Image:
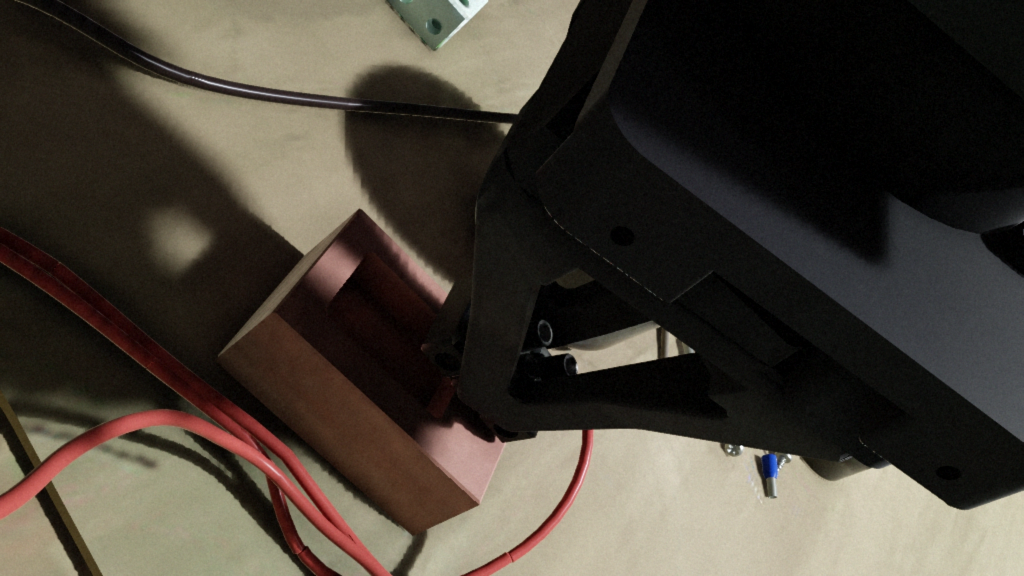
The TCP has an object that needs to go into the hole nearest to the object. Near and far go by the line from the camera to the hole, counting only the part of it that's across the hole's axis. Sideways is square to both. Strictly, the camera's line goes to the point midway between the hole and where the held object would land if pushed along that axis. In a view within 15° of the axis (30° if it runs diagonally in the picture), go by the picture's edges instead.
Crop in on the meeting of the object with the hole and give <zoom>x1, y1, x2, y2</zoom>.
<zoom>260, 136, 700, 576</zoom>
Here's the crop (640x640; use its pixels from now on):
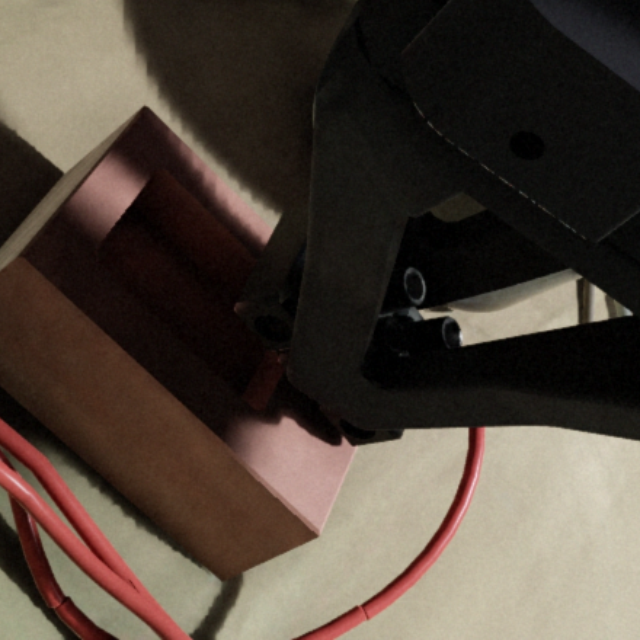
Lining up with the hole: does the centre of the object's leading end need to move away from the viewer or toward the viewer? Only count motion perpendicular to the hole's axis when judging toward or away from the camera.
toward
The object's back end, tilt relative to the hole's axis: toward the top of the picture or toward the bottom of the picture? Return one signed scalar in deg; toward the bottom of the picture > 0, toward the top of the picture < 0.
+14
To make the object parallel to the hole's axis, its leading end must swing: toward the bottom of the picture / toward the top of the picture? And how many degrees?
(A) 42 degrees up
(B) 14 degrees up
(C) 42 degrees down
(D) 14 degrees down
D
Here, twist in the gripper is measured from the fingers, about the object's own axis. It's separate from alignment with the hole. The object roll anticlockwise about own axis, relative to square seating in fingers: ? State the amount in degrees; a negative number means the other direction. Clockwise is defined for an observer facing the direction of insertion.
0
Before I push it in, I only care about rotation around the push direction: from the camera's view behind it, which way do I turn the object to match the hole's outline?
Clockwise
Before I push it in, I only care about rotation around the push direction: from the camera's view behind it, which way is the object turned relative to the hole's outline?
Counterclockwise
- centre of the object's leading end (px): [315, 330]
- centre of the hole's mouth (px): [209, 287]
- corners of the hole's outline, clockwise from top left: [160, 164], [313, 314], [260, 415], [90, 255]
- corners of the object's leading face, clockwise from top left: [280, 208], [391, 347], [350, 452], [226, 310]
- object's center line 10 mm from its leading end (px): [368, 318]
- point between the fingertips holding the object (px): [353, 338]
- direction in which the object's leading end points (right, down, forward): [-0.79, 0.22, 0.58]
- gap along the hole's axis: 6 mm
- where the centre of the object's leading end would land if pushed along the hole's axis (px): [290, 345]
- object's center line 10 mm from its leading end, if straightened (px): [360, 303]
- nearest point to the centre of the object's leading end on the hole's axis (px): [234, 270]
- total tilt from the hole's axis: 14 degrees
